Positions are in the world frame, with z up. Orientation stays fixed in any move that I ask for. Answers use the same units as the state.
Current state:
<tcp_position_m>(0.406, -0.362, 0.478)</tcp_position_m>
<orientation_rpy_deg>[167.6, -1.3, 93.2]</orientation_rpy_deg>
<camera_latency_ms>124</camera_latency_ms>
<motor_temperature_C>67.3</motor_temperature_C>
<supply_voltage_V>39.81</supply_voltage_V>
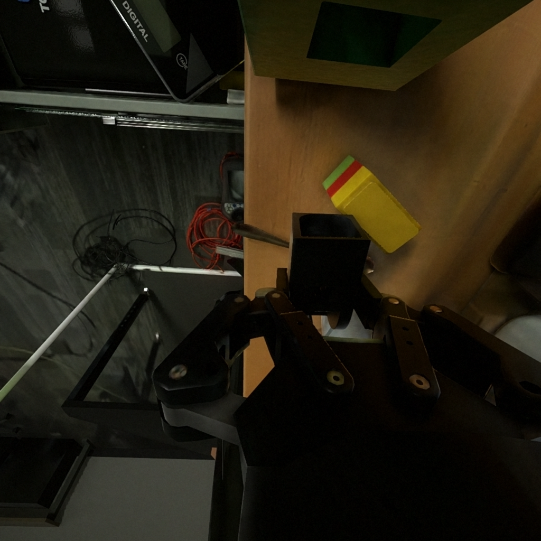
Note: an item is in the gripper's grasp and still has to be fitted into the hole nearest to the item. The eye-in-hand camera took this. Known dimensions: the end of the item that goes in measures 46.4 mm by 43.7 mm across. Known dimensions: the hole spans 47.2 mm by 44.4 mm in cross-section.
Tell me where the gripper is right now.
(0.406, -0.362, 0.478)

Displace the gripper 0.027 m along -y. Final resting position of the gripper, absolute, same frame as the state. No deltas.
(0.406, -0.389, 0.478)

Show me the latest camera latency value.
124 ms
